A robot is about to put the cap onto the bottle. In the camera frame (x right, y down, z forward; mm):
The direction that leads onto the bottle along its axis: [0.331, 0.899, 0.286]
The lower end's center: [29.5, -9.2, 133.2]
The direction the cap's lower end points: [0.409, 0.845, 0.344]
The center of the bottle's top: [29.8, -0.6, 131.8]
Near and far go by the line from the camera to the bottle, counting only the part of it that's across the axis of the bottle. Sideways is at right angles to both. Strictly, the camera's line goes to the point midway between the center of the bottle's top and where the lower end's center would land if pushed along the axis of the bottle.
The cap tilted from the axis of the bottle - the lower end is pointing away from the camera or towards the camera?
away
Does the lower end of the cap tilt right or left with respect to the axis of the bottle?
right
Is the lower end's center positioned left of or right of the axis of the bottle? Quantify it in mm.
1.8 mm right
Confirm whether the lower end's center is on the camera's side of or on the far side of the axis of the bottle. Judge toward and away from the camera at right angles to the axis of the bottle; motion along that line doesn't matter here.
far side
